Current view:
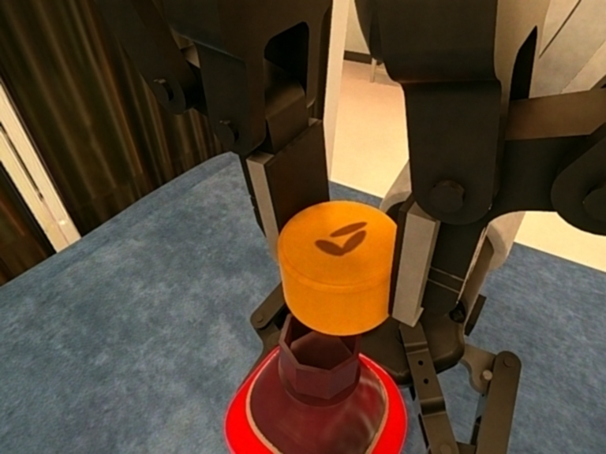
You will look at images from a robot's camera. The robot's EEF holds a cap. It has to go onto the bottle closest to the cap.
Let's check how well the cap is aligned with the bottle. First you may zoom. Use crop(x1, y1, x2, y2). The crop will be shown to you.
crop(220, 210, 430, 420)
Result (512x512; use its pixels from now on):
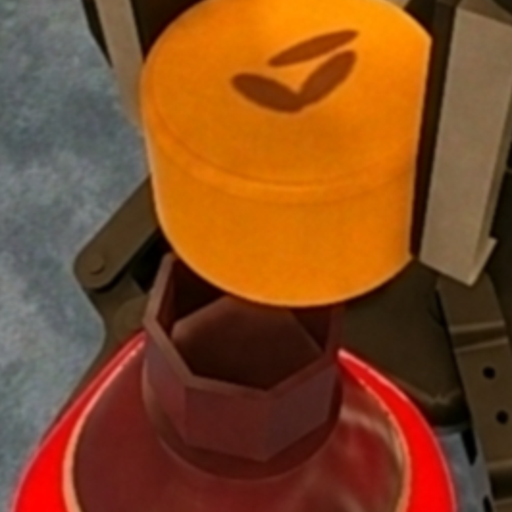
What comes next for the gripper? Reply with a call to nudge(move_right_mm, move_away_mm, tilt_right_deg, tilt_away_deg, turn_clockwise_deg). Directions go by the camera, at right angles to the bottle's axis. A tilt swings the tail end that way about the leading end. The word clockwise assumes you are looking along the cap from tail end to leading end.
nudge(-4.2, -3.6, 4, 3, 0)
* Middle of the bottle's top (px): (246, 305)
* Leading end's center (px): (292, 184)
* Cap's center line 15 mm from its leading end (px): (292, 90)
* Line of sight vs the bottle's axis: 33 deg
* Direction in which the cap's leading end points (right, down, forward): [0.07, 0.73, 0.68]
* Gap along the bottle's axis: 19 mm
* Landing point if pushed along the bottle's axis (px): (282, 284)
